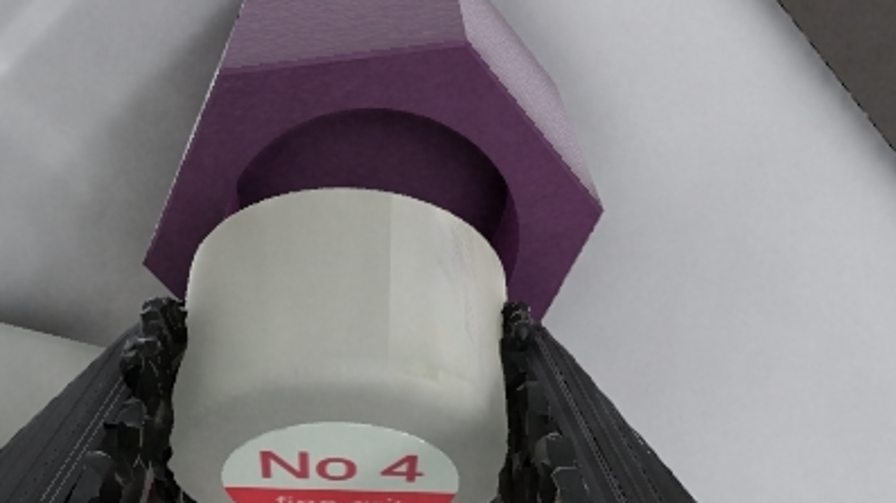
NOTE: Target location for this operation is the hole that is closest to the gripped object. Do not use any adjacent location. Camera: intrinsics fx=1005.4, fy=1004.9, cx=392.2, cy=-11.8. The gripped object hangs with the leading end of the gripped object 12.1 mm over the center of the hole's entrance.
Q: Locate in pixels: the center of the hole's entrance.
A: (371, 241)

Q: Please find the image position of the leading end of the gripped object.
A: (348, 287)

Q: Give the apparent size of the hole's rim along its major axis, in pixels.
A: 295

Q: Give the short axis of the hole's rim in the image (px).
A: 252

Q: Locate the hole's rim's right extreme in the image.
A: (519, 245)

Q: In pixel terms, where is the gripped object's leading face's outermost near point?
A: (349, 186)

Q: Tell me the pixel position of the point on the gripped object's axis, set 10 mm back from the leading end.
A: (343, 384)

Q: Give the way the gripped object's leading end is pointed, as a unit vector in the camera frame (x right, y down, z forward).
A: [0.01, -0.63, 0.77]

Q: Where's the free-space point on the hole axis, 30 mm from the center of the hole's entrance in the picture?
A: (368, 453)

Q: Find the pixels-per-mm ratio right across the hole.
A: 9.2

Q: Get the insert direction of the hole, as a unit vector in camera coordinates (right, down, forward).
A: [-0.01, -0.34, 0.94]

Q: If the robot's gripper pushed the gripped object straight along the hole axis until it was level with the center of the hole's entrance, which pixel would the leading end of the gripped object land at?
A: (351, 218)

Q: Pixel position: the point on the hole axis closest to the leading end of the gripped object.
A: (370, 311)

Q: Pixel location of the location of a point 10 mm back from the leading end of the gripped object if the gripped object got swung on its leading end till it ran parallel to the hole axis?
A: (344, 357)

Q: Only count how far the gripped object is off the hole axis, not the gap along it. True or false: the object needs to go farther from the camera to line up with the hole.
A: True

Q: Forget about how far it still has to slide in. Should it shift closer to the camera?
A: No

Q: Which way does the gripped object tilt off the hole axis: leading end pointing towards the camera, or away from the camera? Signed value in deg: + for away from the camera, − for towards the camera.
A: -20

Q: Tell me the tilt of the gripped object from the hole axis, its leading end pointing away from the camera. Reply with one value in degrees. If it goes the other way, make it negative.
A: -20
